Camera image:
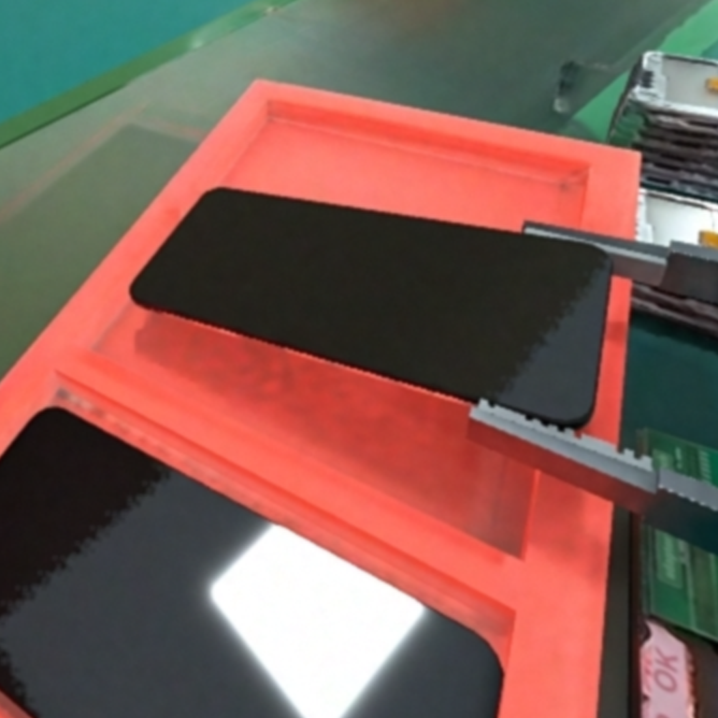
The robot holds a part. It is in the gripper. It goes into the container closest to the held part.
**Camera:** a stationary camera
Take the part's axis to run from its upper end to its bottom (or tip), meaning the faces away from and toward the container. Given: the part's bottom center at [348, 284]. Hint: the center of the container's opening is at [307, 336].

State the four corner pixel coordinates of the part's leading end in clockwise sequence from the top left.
[212, 194], [613, 259], [589, 445], [124, 305]

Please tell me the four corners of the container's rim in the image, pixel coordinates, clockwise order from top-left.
[183, 207], [567, 331], [523, 563], [68, 342]

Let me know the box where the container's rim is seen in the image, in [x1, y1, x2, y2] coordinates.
[68, 207, 567, 563]

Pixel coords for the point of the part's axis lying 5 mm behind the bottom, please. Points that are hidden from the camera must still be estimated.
[346, 275]

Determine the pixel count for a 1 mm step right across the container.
2.6

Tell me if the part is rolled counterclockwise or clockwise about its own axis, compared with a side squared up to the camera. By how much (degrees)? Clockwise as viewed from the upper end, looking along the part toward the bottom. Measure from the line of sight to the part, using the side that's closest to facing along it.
Clockwise, 27 deg

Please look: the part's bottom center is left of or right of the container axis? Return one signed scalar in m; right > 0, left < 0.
0.0153

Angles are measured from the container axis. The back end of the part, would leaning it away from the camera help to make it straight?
No

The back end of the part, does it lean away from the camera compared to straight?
Yes

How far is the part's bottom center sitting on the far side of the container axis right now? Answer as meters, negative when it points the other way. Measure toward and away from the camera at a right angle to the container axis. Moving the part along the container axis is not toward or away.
0.0104

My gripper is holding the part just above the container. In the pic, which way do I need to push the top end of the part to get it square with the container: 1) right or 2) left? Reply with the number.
1

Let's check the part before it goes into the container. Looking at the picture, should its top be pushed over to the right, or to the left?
Right
